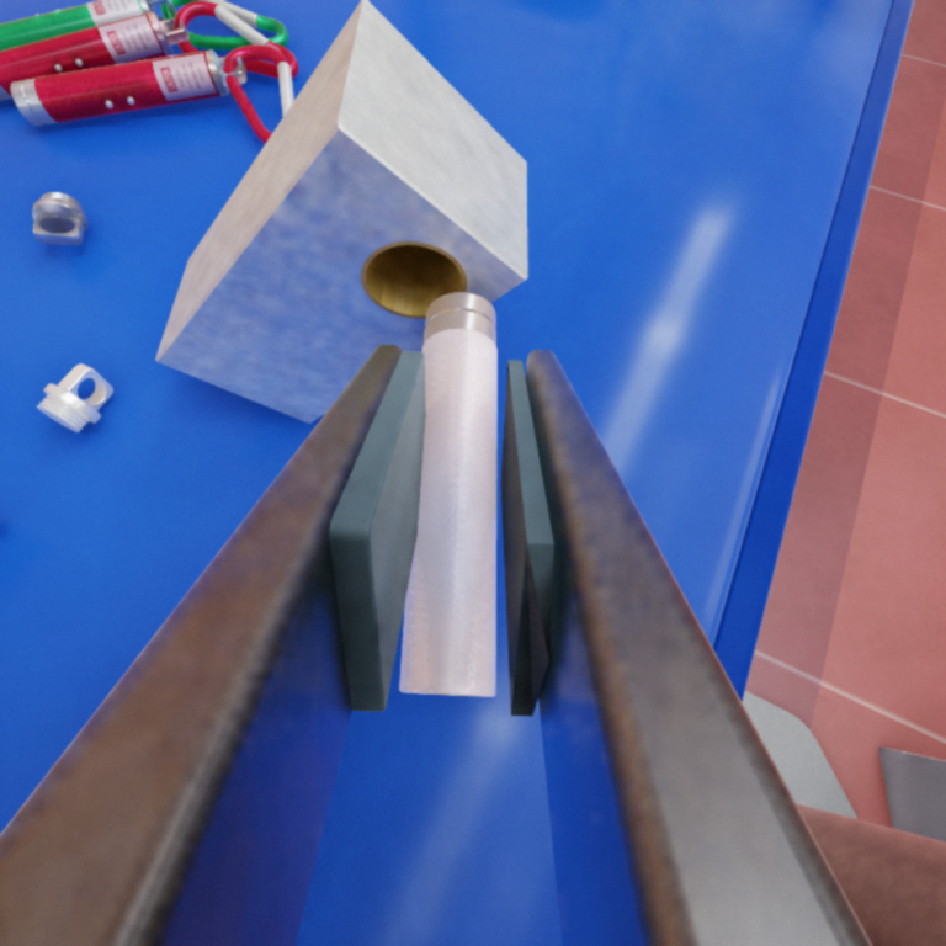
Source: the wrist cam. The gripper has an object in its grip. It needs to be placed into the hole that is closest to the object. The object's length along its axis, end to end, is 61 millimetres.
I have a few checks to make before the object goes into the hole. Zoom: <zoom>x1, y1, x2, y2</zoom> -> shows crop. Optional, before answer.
<zoom>320, 200, 740, 620</zoom>
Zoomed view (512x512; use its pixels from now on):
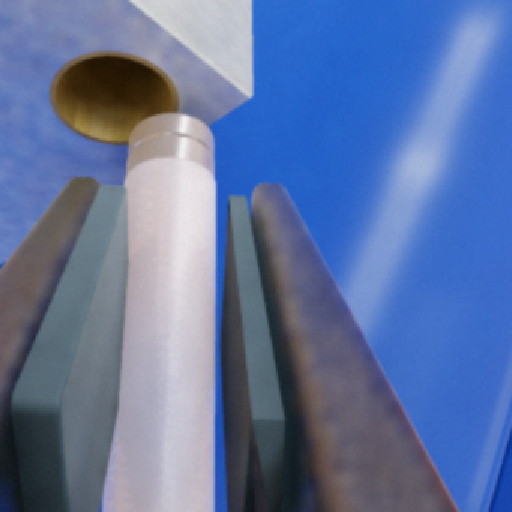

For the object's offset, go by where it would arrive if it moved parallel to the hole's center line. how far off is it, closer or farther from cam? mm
farther, 2 mm

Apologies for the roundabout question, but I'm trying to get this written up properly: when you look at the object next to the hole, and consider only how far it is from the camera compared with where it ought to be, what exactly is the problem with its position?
It's too far from the camera

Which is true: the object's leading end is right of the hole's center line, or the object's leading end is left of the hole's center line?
Right

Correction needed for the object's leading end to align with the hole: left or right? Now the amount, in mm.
Left, 8 mm

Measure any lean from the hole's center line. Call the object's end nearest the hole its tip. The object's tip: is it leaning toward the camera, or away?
toward

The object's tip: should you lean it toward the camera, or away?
away

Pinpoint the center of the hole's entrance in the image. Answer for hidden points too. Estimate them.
[114, 102]

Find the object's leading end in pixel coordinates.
[171, 134]

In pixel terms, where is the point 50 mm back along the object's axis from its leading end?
[148, 493]

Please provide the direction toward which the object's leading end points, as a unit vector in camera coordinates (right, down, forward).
[0.04, -0.92, 0.39]

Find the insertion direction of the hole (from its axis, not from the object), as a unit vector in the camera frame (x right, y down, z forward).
[0.03, -0.91, 0.41]

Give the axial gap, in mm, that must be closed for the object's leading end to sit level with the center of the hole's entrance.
3 mm

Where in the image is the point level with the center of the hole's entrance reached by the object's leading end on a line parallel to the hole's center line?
[172, 119]
